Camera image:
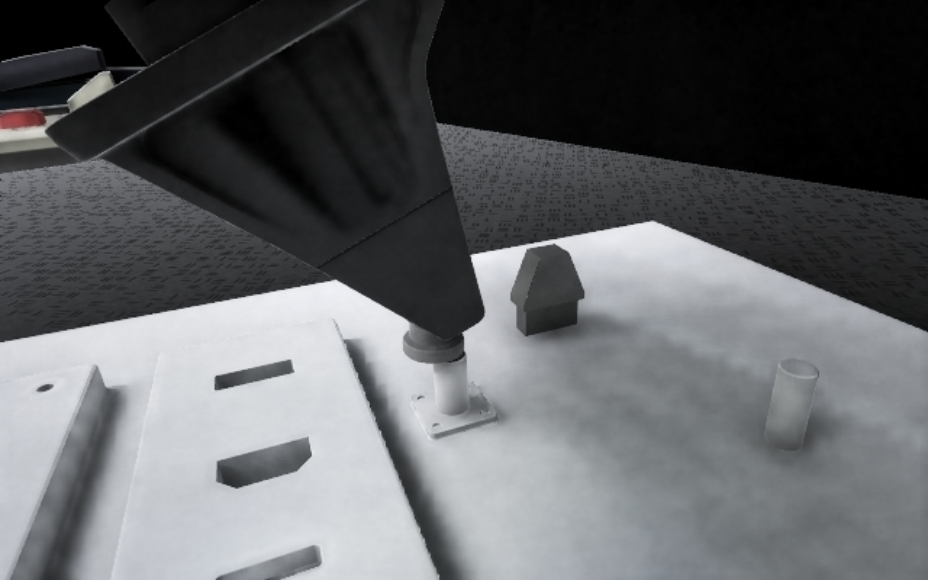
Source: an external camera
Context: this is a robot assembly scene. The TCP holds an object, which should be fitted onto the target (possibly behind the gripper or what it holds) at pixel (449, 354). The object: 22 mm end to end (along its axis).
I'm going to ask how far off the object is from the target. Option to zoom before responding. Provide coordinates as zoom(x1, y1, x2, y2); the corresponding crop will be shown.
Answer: zoom(360, 270, 510, 420)
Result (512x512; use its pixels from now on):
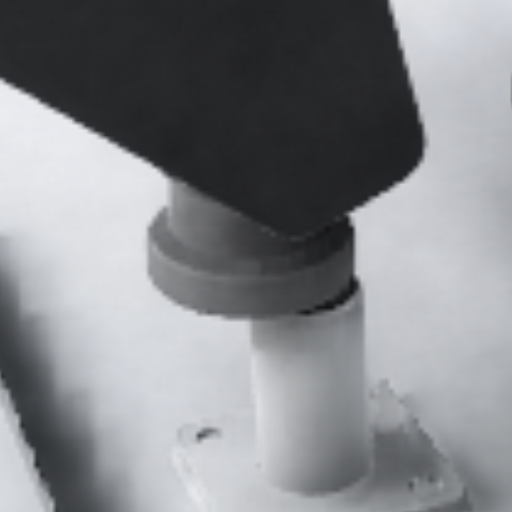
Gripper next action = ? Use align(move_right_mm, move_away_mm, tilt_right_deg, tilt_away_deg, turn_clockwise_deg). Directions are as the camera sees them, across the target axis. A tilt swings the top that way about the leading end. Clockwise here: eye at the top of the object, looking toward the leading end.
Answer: align(3.6, 0.7, -3, -1, 0)
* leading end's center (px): [251, 269]
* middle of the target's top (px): [303, 286]
